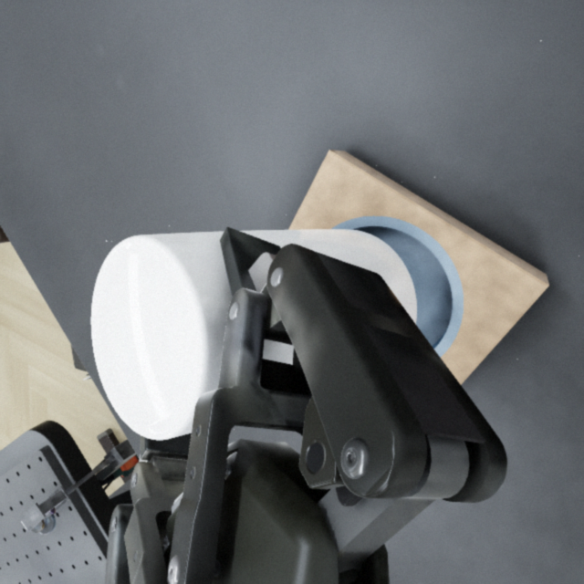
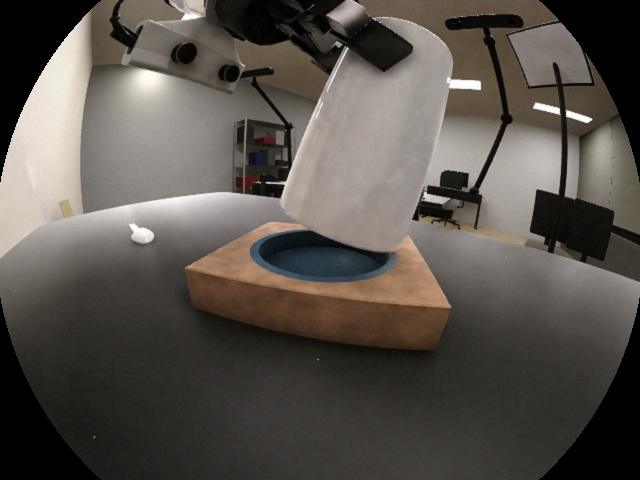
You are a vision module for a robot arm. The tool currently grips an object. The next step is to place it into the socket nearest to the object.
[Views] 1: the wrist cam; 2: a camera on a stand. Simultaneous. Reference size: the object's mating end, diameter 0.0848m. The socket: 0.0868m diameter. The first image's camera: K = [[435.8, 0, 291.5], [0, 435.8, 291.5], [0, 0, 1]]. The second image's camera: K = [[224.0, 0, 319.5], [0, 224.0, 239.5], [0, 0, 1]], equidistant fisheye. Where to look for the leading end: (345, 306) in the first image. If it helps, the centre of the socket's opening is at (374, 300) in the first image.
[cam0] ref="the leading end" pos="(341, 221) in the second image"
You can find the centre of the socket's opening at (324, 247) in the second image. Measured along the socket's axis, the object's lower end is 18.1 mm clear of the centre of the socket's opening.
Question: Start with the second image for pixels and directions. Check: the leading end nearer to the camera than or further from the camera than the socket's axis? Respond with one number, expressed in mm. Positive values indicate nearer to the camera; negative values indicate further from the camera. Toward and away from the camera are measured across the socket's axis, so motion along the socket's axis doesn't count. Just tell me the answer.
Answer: -3.6
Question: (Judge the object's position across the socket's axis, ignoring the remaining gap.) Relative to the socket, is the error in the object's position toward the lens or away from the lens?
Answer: Away from the lens
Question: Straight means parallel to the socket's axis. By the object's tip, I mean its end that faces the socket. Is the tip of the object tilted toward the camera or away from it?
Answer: away
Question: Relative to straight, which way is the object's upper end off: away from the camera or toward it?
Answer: Its upper end is off toward the camera.
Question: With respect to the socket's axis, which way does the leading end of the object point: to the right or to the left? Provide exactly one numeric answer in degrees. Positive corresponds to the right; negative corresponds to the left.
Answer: -16
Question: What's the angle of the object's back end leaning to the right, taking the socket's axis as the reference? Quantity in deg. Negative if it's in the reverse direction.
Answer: 16
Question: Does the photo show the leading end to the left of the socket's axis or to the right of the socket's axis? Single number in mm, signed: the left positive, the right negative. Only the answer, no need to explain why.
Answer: -10.3
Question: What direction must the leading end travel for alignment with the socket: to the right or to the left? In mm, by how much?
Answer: 10.3 mm left
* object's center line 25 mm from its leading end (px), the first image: (319, 310)
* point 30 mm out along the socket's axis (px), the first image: (358, 315)
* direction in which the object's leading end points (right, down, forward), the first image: [0.64, -0.06, 0.77]
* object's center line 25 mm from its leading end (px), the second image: (354, 185)
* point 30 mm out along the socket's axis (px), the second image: (326, 203)
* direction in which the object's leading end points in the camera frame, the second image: [-0.32, 0.88, 0.35]
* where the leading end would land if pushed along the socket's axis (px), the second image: (339, 247)
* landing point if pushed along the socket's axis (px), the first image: (356, 297)
